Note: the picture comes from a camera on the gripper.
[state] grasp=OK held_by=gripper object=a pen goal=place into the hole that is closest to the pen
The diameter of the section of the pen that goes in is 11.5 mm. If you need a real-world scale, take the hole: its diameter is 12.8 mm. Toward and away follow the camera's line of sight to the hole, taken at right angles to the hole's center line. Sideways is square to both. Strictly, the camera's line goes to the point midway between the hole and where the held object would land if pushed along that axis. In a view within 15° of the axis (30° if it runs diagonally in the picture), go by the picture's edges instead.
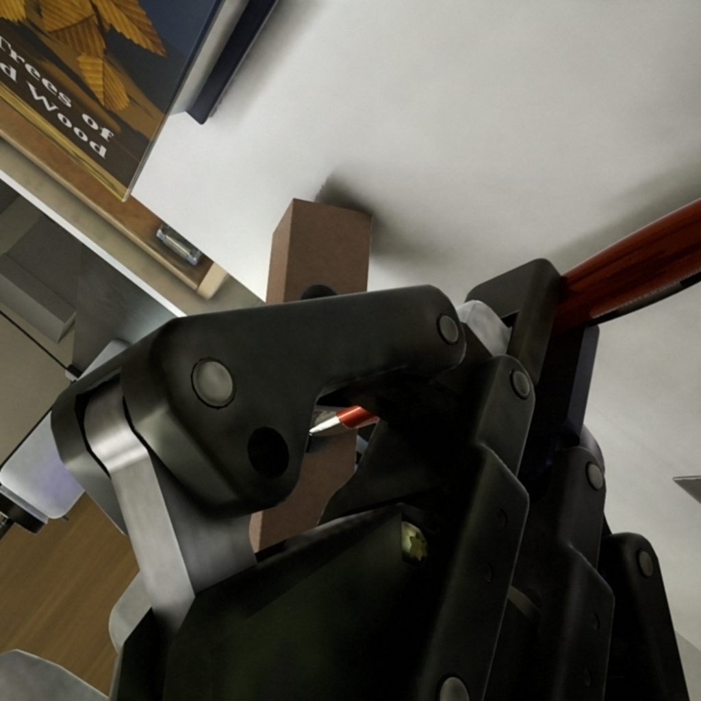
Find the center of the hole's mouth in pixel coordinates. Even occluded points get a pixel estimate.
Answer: (309, 430)

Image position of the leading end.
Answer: (311, 429)

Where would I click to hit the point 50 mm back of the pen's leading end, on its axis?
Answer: (444, 361)

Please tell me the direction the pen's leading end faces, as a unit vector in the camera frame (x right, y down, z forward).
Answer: [-0.68, 0.40, 0.61]

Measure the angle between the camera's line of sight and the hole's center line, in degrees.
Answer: 17°

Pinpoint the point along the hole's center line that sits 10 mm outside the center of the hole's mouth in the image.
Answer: (319, 426)

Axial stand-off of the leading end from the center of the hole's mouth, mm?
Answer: 3.7 mm

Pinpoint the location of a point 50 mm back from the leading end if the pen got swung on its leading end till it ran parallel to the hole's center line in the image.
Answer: (370, 399)

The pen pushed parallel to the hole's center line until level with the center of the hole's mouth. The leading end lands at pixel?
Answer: (308, 431)

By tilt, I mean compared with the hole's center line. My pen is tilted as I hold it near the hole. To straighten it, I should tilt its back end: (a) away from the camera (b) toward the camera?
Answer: b

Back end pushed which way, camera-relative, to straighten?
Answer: Toward the camera.

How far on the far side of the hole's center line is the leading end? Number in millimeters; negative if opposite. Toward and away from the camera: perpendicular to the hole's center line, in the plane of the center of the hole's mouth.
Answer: -0.6

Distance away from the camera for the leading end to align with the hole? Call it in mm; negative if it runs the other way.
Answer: 0.6
